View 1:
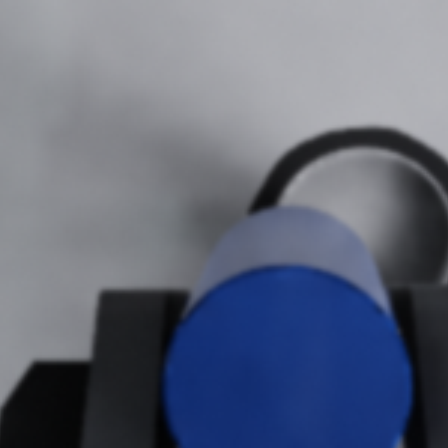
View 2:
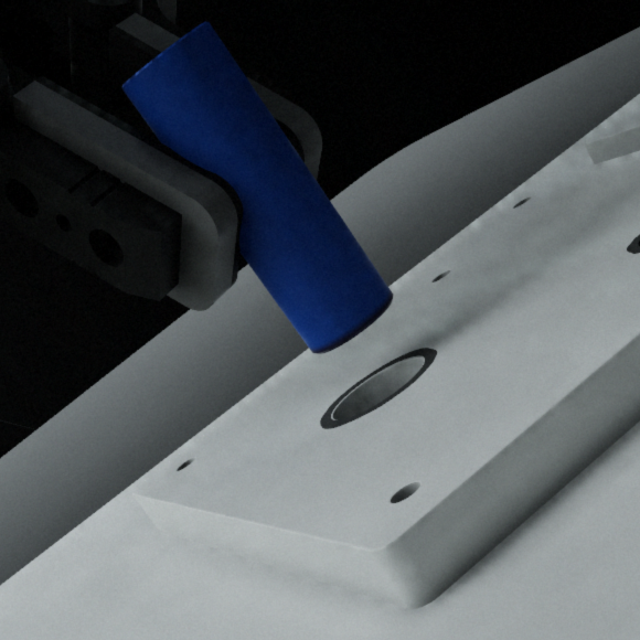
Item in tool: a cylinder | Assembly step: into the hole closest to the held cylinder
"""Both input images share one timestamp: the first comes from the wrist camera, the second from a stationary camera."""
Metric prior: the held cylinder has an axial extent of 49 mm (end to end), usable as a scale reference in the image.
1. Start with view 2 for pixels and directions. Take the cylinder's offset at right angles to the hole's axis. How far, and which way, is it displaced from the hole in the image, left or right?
2.2 mm right
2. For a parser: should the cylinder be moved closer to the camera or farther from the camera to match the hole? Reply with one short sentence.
It should be moved closer to the camera.
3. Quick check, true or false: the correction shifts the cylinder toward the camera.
True
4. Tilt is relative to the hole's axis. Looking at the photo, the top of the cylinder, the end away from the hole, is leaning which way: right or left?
left
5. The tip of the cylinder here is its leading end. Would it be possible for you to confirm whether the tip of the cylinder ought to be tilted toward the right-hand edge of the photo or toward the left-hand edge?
It ought to be tilted toward the left-hand edge.
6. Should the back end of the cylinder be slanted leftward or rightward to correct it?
It should be slanted rightward.
